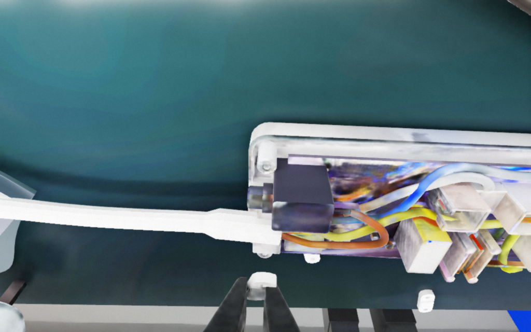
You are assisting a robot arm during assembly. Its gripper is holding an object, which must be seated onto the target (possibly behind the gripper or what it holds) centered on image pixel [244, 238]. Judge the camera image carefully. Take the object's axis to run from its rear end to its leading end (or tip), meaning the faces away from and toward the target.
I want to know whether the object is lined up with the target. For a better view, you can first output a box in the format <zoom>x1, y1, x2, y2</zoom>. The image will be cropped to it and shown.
<zoom>160, 120, 360, 320</zoom>
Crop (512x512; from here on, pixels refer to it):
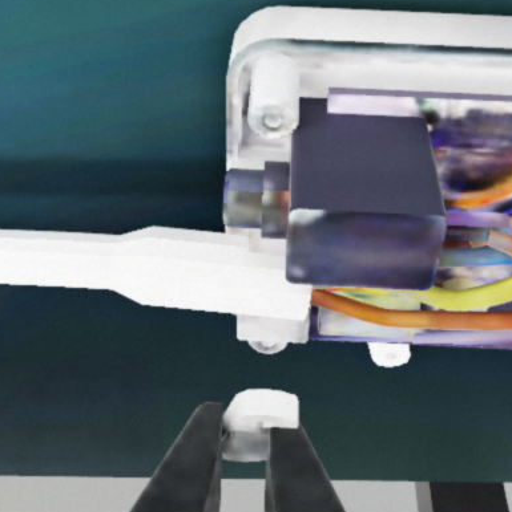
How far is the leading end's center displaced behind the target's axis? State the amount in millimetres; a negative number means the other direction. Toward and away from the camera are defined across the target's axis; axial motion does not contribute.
+1
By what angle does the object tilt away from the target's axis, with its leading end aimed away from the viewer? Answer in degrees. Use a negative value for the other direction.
-14
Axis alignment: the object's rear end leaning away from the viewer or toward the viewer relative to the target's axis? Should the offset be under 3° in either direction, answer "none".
Away
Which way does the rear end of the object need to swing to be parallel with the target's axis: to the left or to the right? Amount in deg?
Left, 1°
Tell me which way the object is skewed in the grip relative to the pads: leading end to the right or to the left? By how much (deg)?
0°
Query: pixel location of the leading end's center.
(253, 416)
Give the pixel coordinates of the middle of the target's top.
(216, 302)
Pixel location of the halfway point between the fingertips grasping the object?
(245, 440)
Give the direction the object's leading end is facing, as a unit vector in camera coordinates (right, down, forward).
[0.03, -0.78, 0.62]
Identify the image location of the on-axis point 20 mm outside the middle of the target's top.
(201, 427)
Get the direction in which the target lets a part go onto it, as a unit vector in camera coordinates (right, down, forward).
[0.04, -0.60, 0.80]
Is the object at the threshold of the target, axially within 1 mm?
No
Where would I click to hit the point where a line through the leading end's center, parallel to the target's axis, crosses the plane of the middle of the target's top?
(260, 308)
